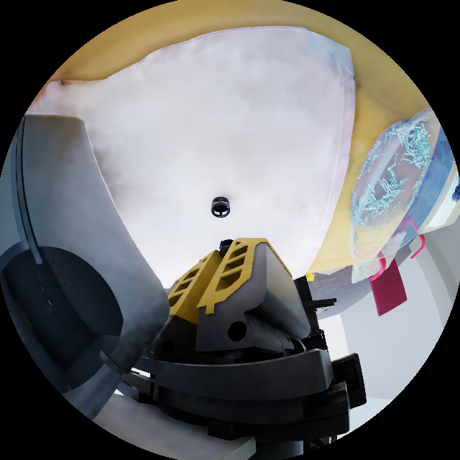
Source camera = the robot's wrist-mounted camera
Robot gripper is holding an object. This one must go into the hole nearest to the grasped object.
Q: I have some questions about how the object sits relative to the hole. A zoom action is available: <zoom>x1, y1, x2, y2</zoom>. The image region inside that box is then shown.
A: <zoom>170, 190, 270, 290</zoom>
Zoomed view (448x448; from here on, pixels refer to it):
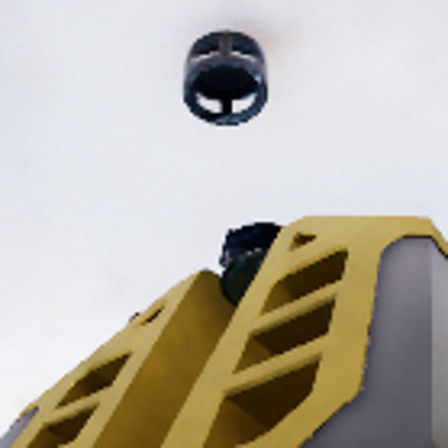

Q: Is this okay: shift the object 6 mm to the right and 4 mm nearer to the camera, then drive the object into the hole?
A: Not yet. That move goes the wrong way. Swing the object's back end 7.2° further from the camera, pivoting on its leading end. Move the object 6 mm to the left and 4 mm nearer to the camera. Then guide it straight in.
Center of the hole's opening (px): (225,95)
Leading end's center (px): (263,252)
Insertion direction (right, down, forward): [-0.02, -0.72, 0.69]
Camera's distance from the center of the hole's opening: 13.5 cm
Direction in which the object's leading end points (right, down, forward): [0.00, -0.63, 0.78]
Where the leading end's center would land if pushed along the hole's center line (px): (259,109)
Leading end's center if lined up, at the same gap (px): (221,237)
